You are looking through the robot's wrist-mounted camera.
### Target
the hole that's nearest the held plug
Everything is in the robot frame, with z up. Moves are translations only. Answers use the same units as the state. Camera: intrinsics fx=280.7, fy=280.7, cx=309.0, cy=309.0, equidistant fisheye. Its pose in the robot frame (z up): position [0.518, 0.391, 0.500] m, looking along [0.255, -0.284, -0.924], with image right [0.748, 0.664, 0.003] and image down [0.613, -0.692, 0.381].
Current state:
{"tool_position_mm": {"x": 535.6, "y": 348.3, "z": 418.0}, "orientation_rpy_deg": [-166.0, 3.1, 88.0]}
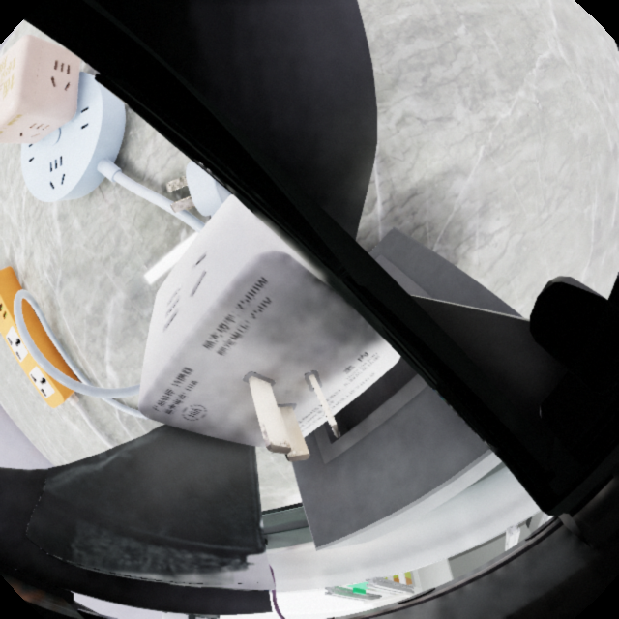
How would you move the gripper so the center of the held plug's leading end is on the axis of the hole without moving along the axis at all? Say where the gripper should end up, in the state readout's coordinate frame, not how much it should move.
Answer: {"x": 535.3, "y": 360.9, "z": 417.2}
